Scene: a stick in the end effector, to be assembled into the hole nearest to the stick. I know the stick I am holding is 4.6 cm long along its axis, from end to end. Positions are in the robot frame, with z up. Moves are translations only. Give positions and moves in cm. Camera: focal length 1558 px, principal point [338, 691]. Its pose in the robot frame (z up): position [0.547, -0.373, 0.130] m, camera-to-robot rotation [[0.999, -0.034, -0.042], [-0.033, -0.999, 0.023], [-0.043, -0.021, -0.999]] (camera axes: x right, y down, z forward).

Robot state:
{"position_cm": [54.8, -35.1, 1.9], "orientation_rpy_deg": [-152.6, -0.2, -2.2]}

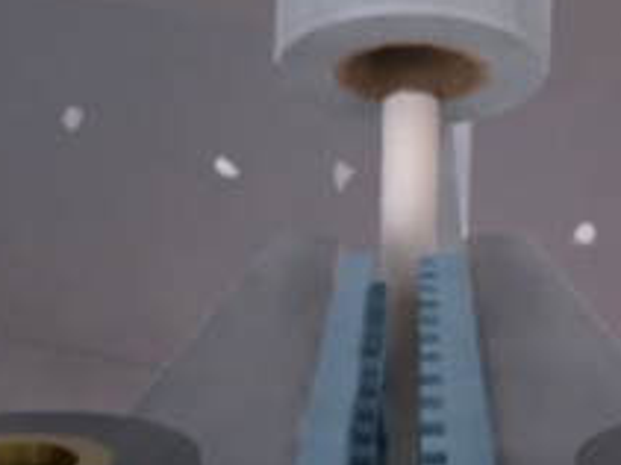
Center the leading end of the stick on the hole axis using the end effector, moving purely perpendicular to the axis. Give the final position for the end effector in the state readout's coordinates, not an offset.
[54.8, -35.1, 2.3]
